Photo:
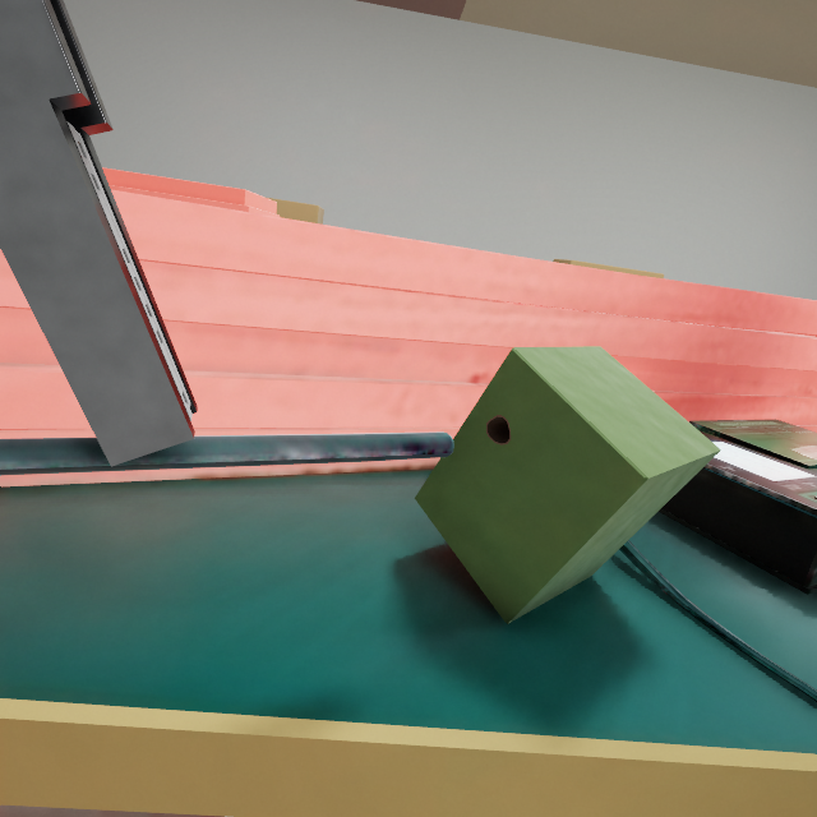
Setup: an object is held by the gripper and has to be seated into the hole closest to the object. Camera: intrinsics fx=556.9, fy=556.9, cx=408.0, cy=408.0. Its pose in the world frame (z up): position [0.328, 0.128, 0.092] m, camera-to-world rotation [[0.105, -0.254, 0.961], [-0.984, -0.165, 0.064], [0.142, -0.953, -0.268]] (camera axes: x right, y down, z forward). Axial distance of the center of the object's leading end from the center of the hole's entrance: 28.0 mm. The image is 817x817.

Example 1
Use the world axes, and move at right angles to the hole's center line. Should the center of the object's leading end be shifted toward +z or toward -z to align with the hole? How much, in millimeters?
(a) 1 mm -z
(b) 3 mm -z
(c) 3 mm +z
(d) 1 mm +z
b

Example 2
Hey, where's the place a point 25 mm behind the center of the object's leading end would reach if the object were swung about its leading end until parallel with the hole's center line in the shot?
(358, 461)

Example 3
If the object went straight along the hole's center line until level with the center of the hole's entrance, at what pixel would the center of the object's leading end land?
(525, 430)

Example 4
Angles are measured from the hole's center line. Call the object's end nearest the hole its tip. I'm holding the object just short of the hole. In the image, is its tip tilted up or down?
Down

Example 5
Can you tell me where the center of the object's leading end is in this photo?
(449, 444)

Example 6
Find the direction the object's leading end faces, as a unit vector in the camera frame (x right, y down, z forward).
[0.84, 0.01, 0.54]

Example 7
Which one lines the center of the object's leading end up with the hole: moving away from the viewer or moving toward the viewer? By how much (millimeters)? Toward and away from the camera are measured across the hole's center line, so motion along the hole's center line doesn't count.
8 mm away

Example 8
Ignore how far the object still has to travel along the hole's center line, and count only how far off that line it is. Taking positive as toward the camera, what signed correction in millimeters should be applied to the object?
-8 mm

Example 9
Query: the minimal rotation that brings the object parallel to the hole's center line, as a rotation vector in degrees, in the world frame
[-1, -2, 12]

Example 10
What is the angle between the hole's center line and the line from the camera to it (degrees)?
38

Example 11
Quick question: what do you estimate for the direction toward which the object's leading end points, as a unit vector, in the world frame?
[0.60, -0.80, -0.04]

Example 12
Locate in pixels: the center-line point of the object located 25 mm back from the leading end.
(345, 447)

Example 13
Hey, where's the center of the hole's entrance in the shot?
(498, 431)

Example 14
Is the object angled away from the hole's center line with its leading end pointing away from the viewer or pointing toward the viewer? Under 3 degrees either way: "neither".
Toward

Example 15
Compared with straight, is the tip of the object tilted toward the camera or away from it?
The tip is tilted 10° toward the camera.
